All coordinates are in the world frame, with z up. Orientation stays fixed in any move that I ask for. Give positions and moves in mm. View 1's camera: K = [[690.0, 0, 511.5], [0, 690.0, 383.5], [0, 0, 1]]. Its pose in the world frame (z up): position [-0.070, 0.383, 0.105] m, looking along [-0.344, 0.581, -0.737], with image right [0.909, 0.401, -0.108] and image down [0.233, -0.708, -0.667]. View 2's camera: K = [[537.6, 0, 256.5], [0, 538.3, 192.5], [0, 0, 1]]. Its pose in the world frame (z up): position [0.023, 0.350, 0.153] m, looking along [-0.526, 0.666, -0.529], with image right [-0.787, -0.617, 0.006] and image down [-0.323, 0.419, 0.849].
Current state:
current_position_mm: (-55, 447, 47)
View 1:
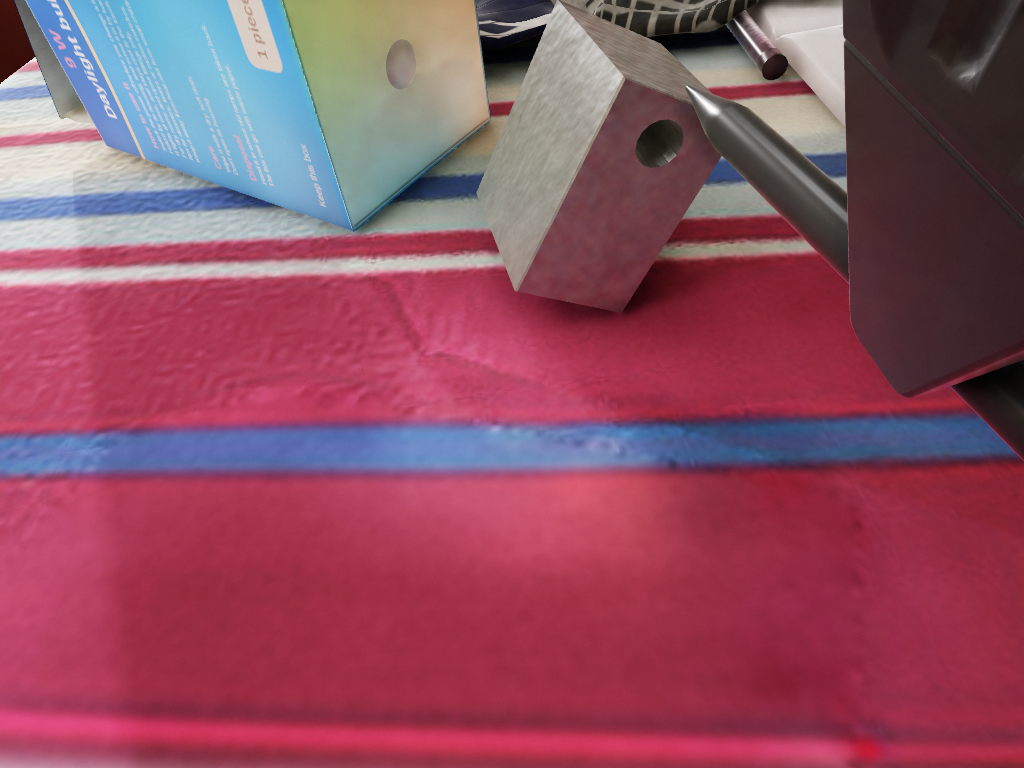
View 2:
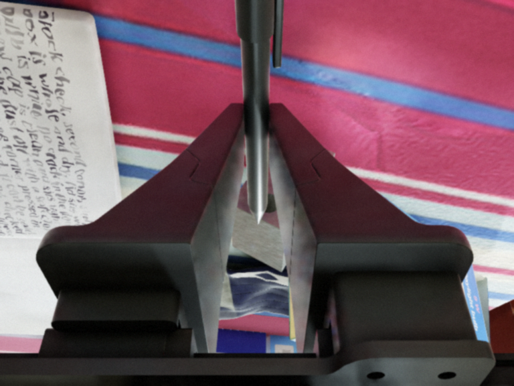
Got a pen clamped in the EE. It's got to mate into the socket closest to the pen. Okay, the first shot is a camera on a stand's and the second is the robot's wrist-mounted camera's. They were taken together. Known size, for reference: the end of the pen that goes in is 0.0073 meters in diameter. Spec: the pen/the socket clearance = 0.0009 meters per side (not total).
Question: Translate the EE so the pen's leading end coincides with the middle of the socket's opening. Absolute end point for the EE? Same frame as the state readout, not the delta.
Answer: (-59, 445, 37)
